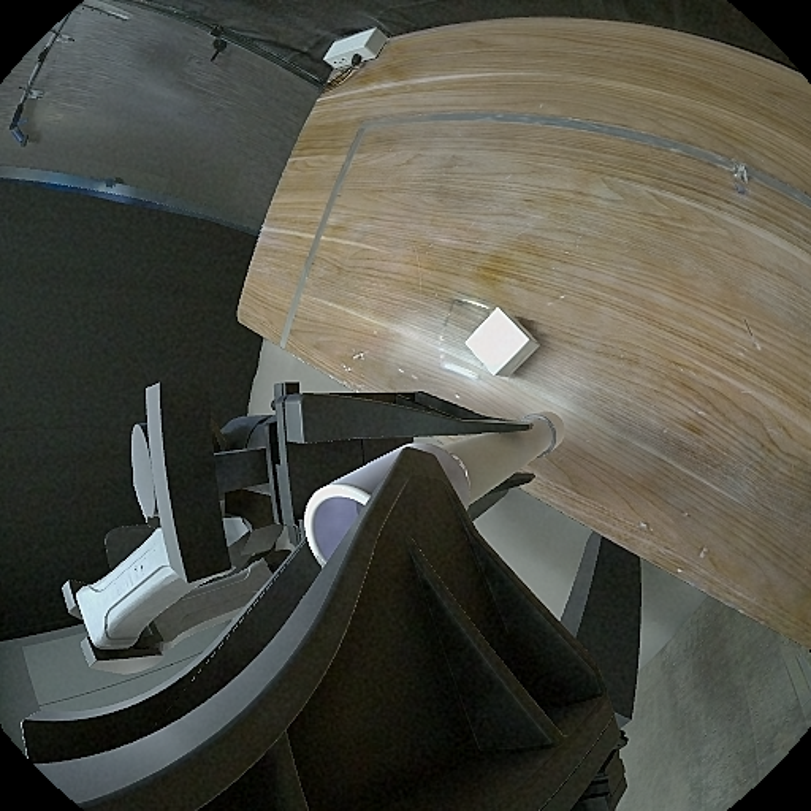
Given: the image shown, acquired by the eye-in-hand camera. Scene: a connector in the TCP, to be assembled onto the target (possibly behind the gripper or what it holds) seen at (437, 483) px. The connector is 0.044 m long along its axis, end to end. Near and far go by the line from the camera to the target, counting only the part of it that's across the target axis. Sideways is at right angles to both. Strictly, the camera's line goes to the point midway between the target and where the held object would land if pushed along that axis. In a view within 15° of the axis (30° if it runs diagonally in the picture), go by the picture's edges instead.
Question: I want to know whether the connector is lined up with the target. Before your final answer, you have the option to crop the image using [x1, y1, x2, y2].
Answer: [340, 390, 500, 550]
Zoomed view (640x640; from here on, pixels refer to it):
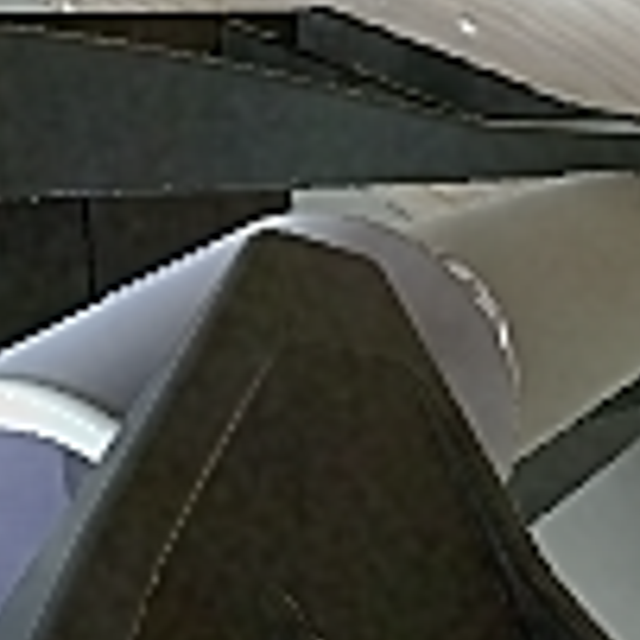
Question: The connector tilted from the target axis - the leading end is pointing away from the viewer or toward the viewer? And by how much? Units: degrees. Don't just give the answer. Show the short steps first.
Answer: Leading end at [341, 392]
10 mm back along its center line: [288, 434]
If it were straight, that would be at [278, 419]
The difference has a component of 2.5 px toward the viewer
At about 9.72 px/mm, that's 2.5 / 9.72 = 0.3 mm
Its tail end leans asin(0.3 / 10) = 2° that way, so its leading end points away from the viewer
Answer: away, 2 degrees
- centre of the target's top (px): [386, 375]
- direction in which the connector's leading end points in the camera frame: [0.48, -0.16, 0.86]
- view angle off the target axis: 32 degrees
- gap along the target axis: 8.3 mm
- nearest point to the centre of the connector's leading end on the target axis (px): [340, 396]
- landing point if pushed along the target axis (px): [387, 371]
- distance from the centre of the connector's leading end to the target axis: 0.4 mm
